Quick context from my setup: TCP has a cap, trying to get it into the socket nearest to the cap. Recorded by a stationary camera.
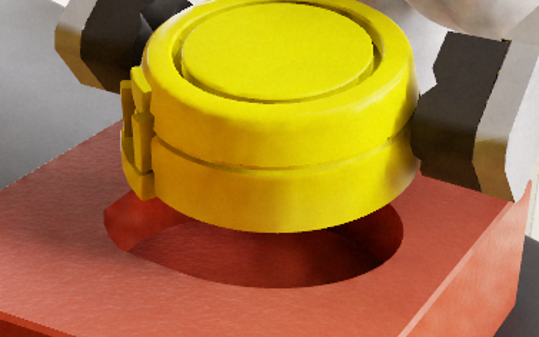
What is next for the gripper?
Tilt the cap's top 5° right and 10° farther from the camera, pivoting on its bottom. Shift the cap 2.0 mm left. Then push it straight in.

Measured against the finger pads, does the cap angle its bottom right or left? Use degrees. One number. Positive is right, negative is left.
0

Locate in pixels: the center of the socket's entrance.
x=254, y=218

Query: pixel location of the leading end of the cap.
x=272, y=150

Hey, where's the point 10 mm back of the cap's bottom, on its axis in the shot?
x=270, y=95

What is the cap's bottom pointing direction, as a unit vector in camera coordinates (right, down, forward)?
[0.01, 0.86, 0.51]

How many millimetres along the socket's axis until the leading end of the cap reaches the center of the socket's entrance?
12.0 mm

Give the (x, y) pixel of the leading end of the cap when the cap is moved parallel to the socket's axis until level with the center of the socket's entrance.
x=267, y=220

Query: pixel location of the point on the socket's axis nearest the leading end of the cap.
x=259, y=149

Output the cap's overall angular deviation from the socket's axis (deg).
11
